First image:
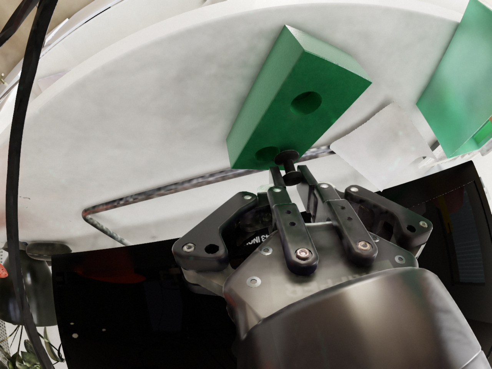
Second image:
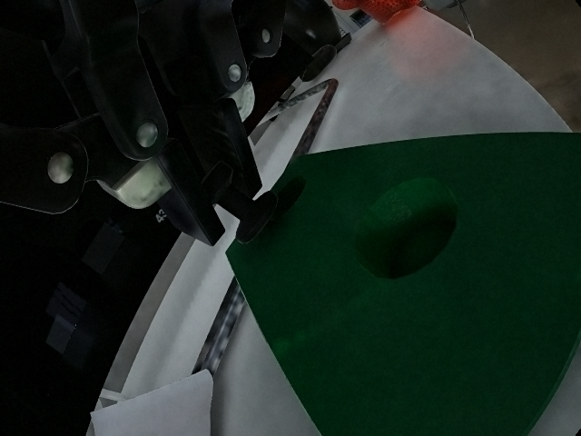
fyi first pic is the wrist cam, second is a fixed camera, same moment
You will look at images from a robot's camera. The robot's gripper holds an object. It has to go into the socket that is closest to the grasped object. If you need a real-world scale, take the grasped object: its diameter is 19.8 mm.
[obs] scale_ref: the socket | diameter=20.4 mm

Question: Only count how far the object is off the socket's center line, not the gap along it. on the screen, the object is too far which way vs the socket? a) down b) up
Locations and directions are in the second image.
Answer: a

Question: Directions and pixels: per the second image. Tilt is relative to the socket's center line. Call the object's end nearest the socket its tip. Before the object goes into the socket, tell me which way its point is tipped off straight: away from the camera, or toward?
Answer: Toward

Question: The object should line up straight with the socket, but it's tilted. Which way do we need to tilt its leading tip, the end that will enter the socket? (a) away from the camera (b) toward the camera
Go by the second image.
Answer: a

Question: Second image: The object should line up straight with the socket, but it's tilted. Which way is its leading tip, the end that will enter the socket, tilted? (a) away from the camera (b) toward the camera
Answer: b

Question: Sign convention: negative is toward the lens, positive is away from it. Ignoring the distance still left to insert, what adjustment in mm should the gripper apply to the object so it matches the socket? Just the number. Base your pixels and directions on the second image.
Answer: 6.8

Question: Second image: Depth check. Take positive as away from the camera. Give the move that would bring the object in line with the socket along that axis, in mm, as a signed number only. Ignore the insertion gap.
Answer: +6.8

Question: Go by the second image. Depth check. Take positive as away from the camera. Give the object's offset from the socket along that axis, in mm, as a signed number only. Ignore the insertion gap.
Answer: -6.8
